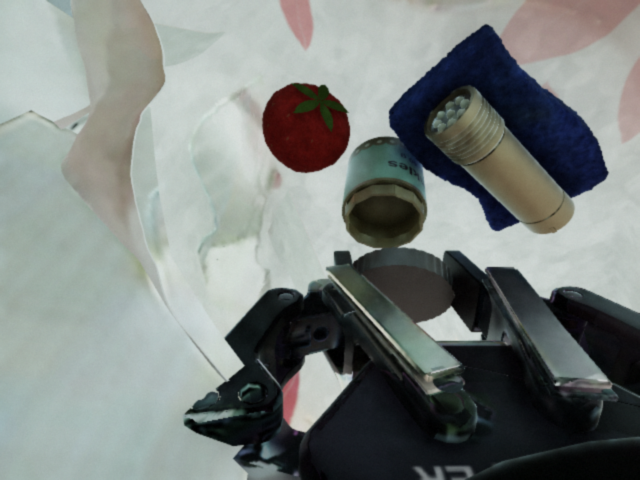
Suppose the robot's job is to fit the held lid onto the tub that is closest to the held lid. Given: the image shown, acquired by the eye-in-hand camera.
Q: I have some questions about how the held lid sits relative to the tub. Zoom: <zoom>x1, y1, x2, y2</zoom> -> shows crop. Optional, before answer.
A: <zoom>320, 160, 510, 350</zoom>
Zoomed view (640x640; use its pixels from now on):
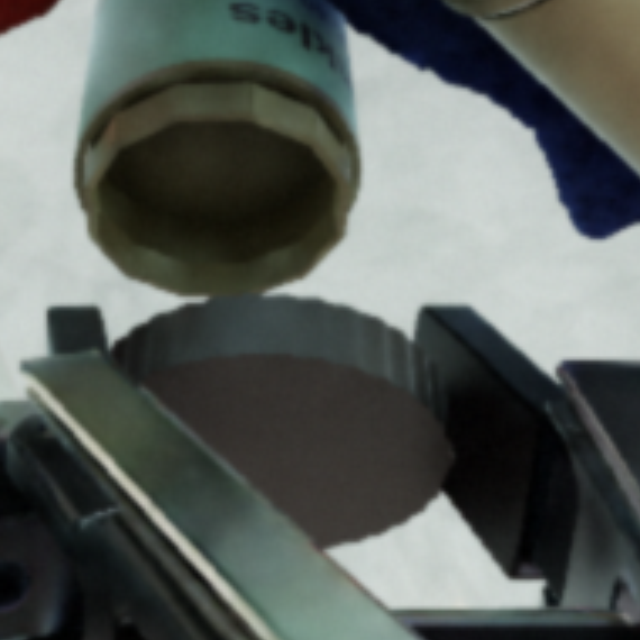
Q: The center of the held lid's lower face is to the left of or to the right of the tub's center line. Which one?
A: right
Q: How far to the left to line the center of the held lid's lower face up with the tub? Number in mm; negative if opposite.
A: 7.0
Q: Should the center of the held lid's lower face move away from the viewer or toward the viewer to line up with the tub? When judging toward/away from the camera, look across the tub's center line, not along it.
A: toward
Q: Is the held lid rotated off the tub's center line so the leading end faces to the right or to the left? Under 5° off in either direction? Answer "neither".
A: neither
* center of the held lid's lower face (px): (262, 405)
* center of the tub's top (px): (214, 214)
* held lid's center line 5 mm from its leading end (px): (262, 434)
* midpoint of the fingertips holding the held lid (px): (249, 363)
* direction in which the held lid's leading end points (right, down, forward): [0.14, -0.74, 0.66]
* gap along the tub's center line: 34.9 mm
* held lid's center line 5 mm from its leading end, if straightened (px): (263, 434)
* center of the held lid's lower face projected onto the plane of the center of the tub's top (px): (258, 228)
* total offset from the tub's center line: 7.8 mm
